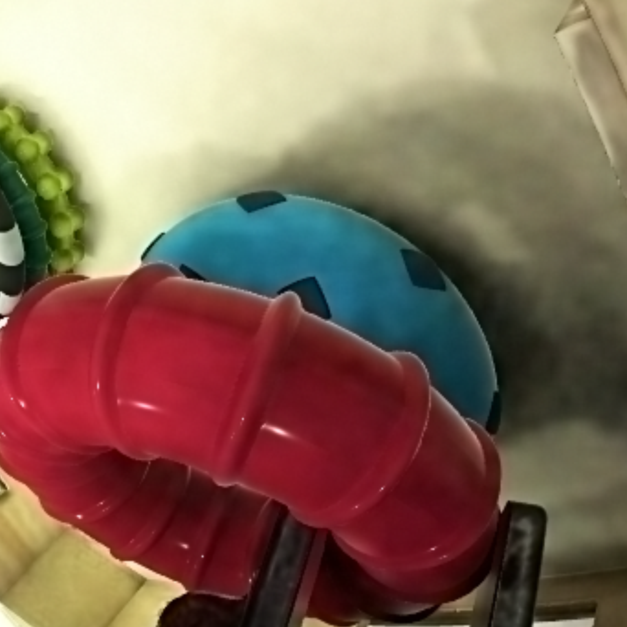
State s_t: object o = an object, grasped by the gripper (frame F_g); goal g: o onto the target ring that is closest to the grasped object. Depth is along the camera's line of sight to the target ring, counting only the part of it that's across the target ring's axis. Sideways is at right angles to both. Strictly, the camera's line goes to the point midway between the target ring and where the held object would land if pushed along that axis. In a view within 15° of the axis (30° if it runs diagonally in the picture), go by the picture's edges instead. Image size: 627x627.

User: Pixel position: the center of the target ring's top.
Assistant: (271, 420)

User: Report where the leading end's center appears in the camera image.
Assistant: (253, 416)

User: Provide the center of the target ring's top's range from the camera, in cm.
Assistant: 17.0 cm

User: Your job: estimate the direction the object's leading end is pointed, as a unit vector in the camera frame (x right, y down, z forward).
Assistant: [0.28, -0.63, 0.72]

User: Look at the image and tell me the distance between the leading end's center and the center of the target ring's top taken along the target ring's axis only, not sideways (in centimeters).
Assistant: 2.1 cm

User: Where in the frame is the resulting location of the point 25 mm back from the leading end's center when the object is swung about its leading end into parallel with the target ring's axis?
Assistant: (181, 506)

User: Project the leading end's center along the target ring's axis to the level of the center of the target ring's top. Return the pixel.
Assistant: (302, 352)

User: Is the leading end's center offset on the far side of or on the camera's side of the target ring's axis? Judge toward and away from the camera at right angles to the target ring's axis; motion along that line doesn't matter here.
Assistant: Camera's side

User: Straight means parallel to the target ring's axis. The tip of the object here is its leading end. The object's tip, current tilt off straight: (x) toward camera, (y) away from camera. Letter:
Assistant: x

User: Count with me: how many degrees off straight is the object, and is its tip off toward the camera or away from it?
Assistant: 11.2 degrees, toward the camera.

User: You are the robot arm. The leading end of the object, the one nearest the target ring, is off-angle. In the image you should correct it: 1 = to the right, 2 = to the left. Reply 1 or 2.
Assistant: 1

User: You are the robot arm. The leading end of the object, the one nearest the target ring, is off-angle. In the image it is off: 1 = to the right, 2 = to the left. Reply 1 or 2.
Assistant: 2
